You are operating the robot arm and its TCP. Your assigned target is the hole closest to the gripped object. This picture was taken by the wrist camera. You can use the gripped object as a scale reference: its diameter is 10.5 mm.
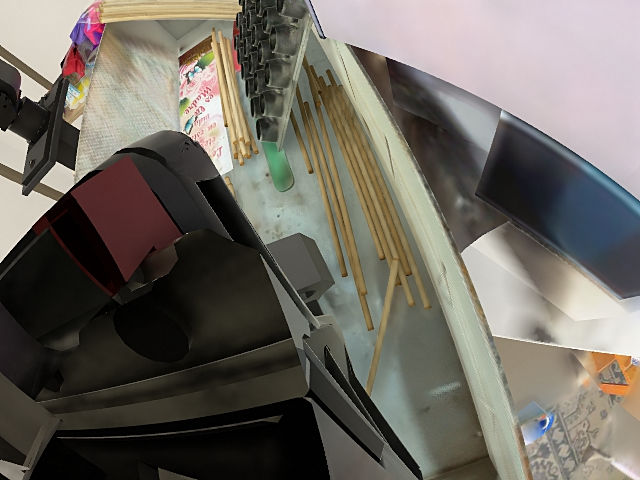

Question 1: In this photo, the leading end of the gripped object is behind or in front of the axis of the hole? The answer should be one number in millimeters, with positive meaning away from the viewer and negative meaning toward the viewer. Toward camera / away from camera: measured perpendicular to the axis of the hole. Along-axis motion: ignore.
-8.9
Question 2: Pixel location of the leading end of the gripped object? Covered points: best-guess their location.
(305, 304)
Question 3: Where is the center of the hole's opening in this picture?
(302, 297)
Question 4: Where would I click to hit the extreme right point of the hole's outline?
(314, 291)
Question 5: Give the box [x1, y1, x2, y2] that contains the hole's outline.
[289, 290, 314, 303]
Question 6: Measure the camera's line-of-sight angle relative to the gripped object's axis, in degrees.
85.6 degrees
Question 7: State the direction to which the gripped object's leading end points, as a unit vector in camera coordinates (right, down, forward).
[-0.42, -0.88, 0.23]
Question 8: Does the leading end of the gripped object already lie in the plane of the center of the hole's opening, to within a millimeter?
no
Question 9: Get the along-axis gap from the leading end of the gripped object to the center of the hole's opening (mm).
5.6 mm
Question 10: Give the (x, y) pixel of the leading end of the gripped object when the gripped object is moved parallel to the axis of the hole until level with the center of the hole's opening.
(300, 292)
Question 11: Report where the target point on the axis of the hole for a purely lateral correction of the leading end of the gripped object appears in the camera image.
(307, 308)
